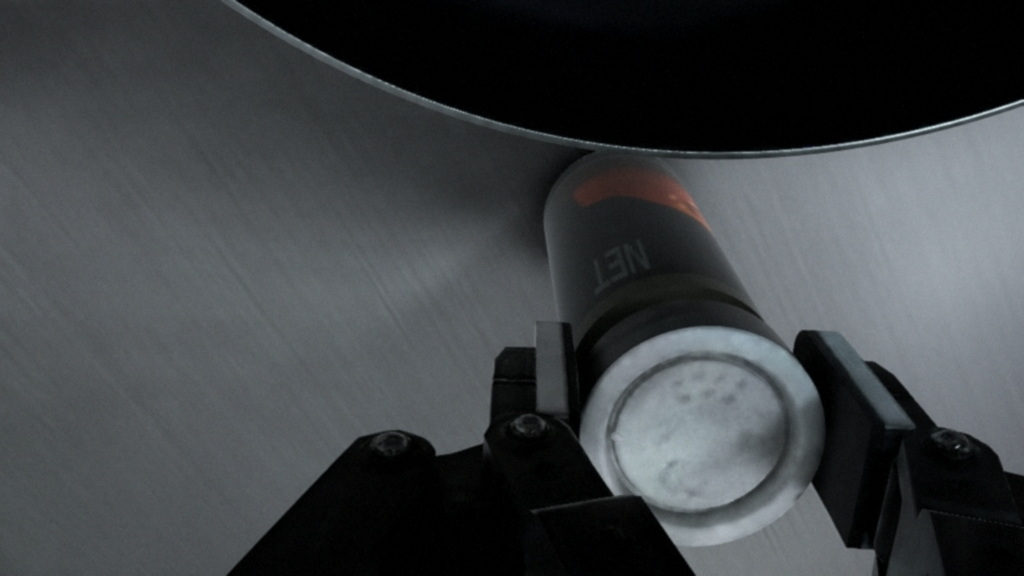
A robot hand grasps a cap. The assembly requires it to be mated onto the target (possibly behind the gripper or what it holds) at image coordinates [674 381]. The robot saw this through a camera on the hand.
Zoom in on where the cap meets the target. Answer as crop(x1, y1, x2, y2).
crop(410, 176, 810, 576)
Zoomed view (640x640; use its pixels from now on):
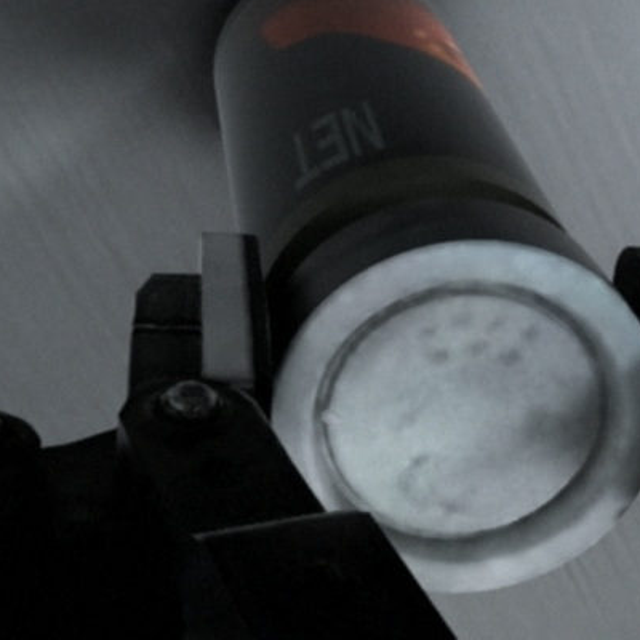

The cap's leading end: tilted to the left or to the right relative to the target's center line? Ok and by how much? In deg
2° left

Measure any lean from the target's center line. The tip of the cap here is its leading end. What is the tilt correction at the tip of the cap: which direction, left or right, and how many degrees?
Right, 2°

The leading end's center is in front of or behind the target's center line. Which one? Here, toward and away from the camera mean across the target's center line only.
In front

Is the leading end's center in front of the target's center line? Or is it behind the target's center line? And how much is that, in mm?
2.8 mm in front

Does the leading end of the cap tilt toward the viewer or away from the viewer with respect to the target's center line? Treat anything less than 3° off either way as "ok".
Away

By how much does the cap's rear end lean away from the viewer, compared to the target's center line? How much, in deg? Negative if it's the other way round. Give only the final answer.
-5

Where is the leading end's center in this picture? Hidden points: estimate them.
[441, 368]

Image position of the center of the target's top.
[423, 328]

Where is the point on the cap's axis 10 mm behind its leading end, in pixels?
[459, 414]

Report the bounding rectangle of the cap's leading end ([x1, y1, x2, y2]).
[258, 198, 626, 525]

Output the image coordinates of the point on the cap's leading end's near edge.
[387, 207]

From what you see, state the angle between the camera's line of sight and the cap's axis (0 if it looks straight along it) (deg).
30

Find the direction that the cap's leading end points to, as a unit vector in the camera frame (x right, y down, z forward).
[-0.01, -0.34, 0.94]

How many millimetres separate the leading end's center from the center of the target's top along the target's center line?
12.9 mm

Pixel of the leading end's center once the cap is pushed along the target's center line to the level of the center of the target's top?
[421, 308]

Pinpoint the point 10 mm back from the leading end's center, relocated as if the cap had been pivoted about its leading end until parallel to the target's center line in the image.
[459, 421]
